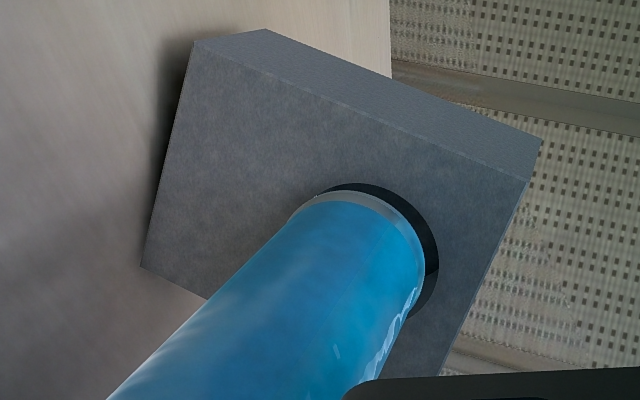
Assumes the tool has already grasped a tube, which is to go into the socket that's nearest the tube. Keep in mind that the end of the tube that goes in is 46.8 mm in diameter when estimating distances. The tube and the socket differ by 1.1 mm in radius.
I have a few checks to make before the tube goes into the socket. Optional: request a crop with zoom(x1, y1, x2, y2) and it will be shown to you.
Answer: zoom(130, 50, 480, 400)
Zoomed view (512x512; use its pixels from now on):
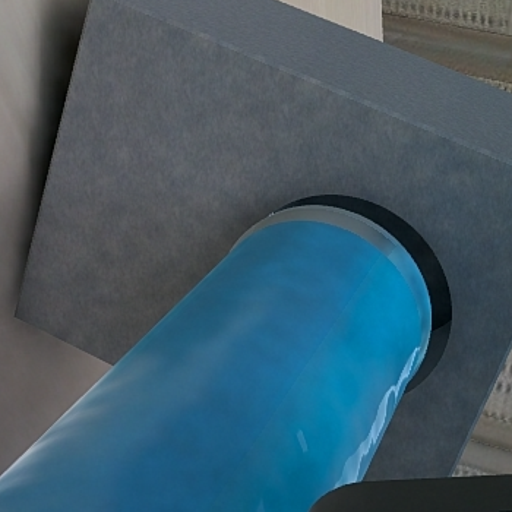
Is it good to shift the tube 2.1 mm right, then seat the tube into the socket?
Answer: Not yet. Tilt the tube's tail end 3 deg up in the image, pivoting on its leading end. Then make that move, and guide it straight in.
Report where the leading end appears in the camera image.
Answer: [326, 304]
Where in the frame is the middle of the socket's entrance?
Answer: [339, 303]
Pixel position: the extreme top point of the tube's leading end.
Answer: [326, 203]
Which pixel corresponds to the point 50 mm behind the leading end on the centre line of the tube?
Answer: [242, 422]
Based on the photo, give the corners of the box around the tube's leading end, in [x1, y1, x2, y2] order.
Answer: [227, 202, 432, 399]
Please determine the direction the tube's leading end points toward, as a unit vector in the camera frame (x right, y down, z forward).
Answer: [0.33, -0.34, 0.88]
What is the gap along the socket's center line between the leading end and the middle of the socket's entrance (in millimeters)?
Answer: 2.9 mm
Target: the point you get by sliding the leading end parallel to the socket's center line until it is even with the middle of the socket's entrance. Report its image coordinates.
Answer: [330, 299]
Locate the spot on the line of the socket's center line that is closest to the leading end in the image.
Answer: [335, 308]
